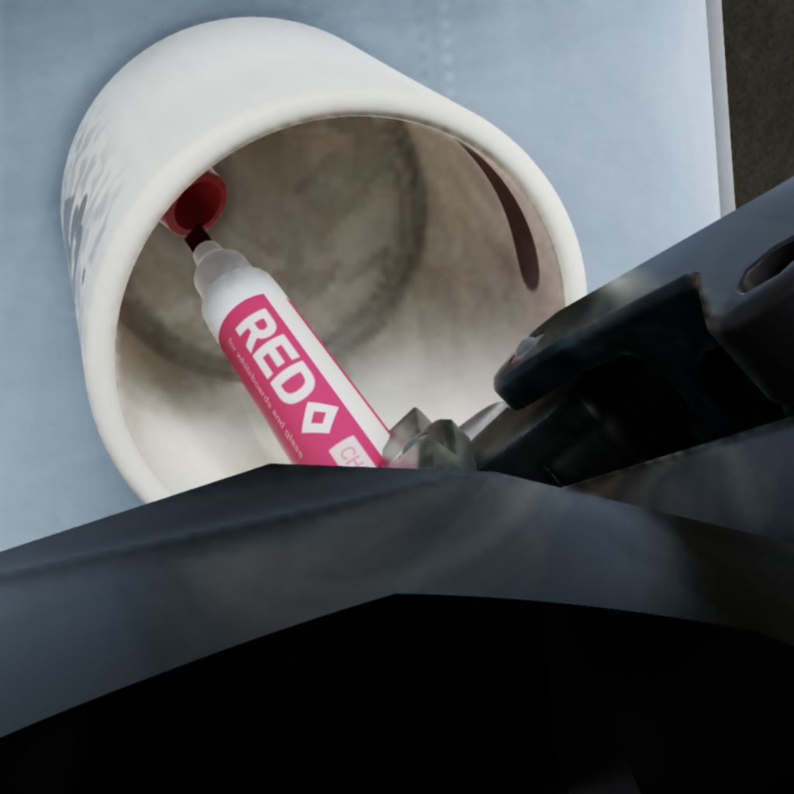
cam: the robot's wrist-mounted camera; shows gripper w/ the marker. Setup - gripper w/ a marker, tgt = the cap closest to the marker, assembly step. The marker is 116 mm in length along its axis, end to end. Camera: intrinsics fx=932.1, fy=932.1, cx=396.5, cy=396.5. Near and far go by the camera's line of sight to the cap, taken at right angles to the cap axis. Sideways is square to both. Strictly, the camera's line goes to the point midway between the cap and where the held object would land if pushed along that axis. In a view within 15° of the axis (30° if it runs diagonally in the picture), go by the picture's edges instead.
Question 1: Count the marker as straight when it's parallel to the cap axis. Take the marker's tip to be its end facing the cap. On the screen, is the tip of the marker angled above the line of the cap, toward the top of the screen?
Yes

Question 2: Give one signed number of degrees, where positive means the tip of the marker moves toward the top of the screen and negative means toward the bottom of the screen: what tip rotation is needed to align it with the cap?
-7.9

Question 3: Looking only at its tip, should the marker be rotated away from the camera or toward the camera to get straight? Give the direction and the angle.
Toward the camera, 11.1°

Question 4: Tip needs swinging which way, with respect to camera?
Toward the camera.

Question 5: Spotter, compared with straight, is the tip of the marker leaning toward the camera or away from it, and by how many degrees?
Away from the camera, 11.1°

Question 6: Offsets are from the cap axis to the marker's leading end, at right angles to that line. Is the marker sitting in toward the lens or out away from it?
in

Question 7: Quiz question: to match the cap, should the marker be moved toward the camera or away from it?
Away from it
